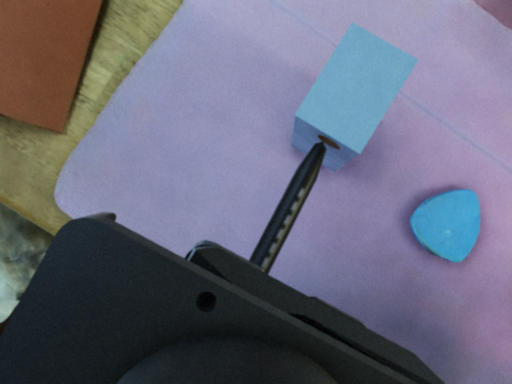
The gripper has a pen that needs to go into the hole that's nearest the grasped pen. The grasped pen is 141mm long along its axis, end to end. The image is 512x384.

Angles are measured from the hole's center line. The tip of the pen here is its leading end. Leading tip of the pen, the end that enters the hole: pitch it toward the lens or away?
Toward the lens
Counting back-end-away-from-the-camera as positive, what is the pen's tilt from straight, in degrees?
-4.4 degrees
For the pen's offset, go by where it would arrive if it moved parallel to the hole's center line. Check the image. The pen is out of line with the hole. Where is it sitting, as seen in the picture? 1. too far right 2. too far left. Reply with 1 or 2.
2
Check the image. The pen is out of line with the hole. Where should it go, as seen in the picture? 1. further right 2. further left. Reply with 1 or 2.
1
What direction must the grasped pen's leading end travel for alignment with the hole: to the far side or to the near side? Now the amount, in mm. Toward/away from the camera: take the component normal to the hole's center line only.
Unclear from this view: probably between 2.0 mm to the near side and 8.0 mm to the far side. A closer look or another angle would help.
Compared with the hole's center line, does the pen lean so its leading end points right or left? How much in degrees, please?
4.4 deg left
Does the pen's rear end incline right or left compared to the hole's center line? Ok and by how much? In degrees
4.4 deg right
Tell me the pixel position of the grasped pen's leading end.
(323, 141)
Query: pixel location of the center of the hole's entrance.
(328, 142)
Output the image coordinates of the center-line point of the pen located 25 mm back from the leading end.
(298, 189)
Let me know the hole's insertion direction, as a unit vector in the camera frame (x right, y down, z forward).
[0.53, -0.85, 0.01]
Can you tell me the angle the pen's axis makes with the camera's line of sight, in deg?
74.2
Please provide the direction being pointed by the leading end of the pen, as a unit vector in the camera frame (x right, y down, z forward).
[0.46, -0.88, 0.09]
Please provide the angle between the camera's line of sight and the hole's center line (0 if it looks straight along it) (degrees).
78.2
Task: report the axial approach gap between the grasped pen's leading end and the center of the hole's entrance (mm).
1.4
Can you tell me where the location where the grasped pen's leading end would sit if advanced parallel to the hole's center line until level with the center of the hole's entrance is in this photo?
(324, 138)
